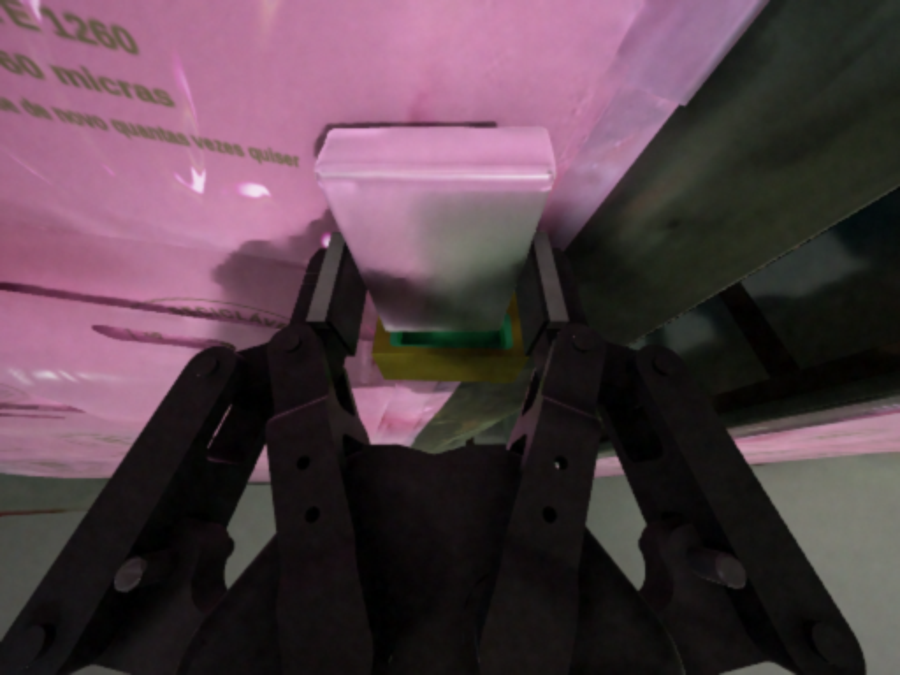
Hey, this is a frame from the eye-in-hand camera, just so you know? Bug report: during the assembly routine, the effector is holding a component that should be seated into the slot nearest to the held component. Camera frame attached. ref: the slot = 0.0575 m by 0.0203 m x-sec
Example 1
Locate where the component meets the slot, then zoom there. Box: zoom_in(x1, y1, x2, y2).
zoom_in(270, 70, 620, 420)
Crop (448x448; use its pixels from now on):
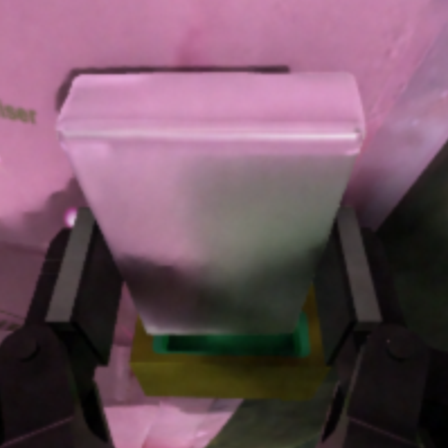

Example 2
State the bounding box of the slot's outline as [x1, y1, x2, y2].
[160, 309, 302, 354]

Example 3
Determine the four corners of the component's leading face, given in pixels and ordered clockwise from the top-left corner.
(151,295), (289,295), (293,335), (146,336)

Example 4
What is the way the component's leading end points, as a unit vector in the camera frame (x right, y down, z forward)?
[0.00, 0.43, 0.90]

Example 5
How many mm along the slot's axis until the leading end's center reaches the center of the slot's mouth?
12.9 mm

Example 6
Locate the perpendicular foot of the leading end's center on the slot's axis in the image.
(232,313)

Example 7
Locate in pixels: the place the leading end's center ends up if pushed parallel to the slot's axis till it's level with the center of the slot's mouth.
(220,332)

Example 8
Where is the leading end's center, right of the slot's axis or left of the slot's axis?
Left

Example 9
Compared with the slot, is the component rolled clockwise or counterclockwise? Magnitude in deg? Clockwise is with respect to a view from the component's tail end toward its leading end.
Counterclockwise, 1.3°

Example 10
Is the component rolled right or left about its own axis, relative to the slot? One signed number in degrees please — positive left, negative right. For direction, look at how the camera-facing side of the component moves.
-1.3

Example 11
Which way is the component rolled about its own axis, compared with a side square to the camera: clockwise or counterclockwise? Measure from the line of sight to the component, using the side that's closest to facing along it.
Clockwise

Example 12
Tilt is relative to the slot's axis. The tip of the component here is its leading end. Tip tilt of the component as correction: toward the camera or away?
As correction, the tip should be tilted 3.9° toward the camera.

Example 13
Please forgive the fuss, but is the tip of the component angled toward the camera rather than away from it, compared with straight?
No

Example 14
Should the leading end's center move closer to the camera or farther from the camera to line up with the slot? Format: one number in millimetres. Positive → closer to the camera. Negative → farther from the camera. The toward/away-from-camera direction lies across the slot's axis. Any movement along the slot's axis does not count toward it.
-0.6

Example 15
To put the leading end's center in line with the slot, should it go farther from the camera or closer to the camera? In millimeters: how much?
Farther, 0.6 mm
